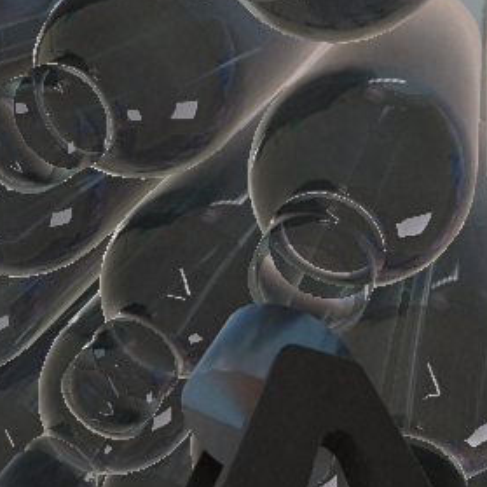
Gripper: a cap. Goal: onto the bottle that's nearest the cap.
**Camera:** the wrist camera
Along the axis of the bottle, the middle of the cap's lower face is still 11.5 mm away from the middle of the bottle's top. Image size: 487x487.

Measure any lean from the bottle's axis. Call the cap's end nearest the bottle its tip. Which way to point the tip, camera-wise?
Away from the camera.

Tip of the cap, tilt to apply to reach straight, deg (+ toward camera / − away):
-8°

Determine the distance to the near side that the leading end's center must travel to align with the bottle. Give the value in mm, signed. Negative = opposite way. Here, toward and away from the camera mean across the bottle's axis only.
8.4

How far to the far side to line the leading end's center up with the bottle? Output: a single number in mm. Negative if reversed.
-8.4

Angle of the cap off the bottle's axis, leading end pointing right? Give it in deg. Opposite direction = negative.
3

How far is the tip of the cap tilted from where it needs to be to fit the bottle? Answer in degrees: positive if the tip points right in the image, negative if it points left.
+3°
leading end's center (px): [289, 361]
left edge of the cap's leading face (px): [224, 326]
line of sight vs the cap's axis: 51°
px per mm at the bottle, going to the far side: 4.1
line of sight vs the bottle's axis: 37°
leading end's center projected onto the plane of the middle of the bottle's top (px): [304, 325]
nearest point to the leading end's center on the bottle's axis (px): [289, 323]
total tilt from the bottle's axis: 9°
